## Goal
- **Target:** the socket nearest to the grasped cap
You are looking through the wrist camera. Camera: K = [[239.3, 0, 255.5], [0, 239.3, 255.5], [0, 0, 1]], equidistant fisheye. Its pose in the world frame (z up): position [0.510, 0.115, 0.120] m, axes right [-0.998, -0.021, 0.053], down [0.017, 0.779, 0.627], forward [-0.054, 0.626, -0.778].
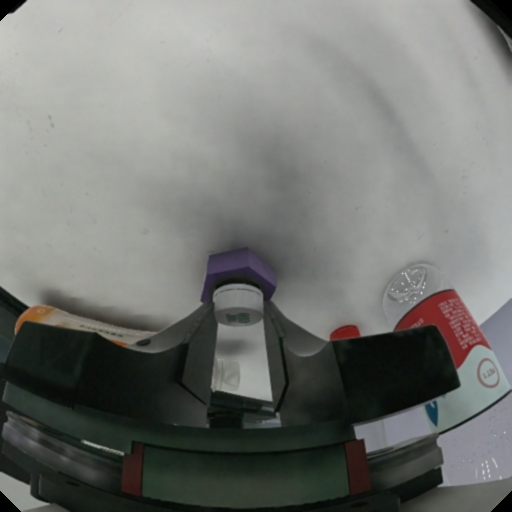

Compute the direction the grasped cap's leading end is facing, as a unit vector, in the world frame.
[-0.01, -0.22, -0.97]
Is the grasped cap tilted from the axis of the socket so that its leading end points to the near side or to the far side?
Near side
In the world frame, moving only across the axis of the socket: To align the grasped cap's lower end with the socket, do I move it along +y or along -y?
+y
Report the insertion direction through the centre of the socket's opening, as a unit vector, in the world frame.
[0.00, 0.00, -1.00]
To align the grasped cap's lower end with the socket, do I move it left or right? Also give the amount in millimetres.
0 mm
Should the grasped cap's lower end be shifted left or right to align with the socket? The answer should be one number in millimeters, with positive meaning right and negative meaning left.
0
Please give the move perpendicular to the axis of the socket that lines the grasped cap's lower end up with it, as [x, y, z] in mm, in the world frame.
[0.5, 3.3, 0.0]
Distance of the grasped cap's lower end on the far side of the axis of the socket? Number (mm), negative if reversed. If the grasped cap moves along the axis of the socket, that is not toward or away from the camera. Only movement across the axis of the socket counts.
-3
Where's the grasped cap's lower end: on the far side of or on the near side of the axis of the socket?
Near side
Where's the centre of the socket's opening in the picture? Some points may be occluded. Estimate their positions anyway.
[237, 295]
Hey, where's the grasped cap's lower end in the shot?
[238, 296]
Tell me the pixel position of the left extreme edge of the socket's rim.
[213, 294]
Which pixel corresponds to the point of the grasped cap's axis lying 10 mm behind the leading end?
[238, 311]
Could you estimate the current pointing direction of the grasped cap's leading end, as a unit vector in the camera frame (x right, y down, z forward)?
[-0.03, -0.79, 0.62]
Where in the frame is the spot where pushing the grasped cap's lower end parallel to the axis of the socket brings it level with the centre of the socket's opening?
[238, 291]
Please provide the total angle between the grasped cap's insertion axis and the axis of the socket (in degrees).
13°
